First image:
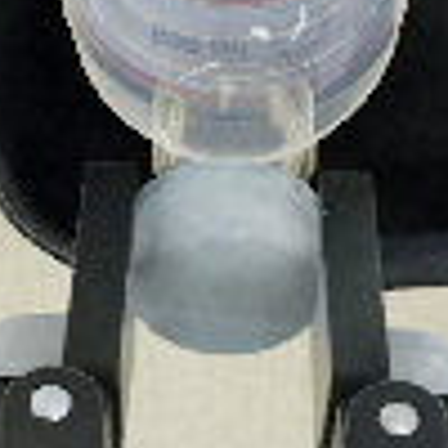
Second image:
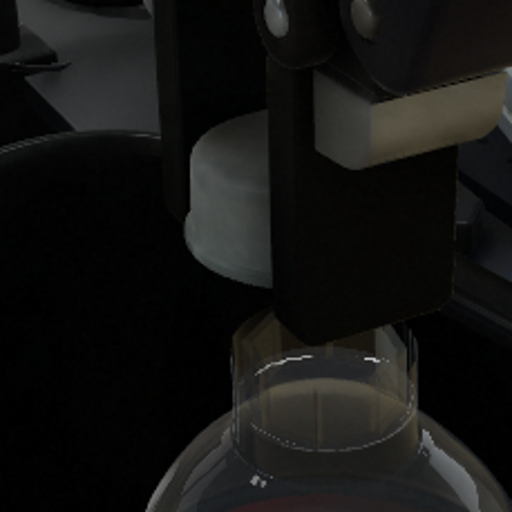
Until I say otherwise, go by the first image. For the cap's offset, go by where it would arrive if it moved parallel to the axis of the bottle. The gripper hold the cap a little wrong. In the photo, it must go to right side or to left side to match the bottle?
Right side
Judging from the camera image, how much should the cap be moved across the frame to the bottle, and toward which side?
0.8 mm toward the right
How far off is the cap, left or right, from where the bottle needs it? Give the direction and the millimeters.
0.8 mm left
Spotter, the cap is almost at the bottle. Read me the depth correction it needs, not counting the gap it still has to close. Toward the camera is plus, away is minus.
-3.9 mm
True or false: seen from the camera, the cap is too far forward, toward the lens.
True
